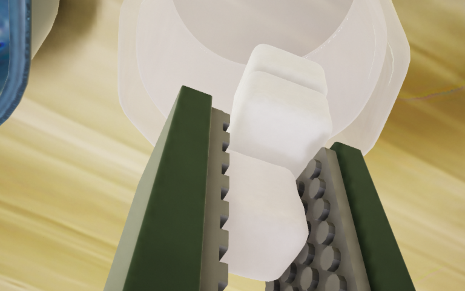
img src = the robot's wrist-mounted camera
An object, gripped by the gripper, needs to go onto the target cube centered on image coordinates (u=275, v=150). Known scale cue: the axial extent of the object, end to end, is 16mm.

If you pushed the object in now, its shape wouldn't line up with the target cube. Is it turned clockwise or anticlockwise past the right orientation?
It's turned clockwise past it.

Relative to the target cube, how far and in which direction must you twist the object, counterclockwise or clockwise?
Twist it 3° counterclockwise.

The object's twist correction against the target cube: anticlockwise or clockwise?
The twist correction is anticlockwise.

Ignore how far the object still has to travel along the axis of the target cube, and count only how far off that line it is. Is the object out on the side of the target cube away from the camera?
Yes

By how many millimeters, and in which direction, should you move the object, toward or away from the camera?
4 mm toward the camera

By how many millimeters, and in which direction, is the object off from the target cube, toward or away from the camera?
4 mm away from the camera

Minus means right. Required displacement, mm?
-6 mm

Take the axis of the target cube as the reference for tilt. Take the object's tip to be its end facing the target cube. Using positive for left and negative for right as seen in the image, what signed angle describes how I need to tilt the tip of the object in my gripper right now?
-7°
